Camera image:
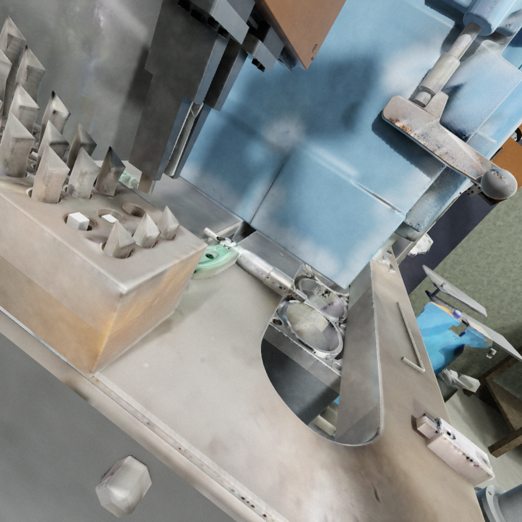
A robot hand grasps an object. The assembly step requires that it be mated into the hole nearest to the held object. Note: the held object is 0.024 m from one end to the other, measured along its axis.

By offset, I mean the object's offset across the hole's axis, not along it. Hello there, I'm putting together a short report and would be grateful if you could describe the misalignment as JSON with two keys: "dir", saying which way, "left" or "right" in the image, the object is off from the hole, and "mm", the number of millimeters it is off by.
{"dir": "right", "mm": 1}
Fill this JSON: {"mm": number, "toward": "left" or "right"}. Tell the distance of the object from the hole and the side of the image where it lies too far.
{"mm": 1, "toward": "right"}
